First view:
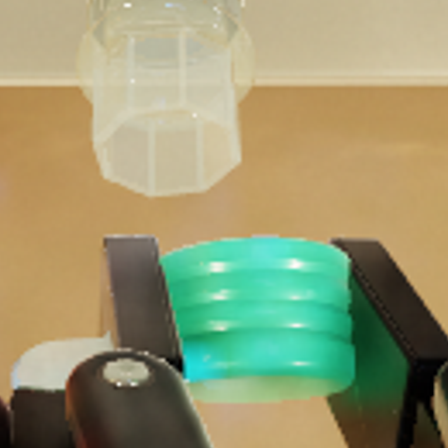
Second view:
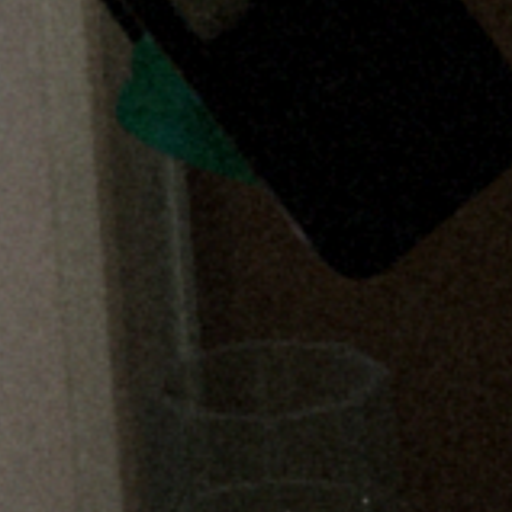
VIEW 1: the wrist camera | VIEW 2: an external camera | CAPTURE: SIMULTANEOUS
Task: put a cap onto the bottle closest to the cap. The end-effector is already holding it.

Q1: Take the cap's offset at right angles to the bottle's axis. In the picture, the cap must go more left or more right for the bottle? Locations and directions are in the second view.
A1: More left

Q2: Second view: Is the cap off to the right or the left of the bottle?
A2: It's off to the right.

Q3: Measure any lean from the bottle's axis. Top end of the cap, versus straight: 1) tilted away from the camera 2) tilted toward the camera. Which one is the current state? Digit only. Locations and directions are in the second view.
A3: 1

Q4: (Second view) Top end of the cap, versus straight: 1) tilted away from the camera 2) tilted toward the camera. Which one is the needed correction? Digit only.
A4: 2

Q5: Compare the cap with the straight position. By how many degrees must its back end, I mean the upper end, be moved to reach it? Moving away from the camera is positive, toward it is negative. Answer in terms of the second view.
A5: -7.7°

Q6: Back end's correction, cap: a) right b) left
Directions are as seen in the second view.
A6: b

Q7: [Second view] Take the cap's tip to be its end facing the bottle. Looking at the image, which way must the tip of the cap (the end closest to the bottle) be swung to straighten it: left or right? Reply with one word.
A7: right

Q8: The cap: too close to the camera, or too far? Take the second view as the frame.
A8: Too far

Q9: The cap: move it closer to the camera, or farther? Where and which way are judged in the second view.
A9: Closer
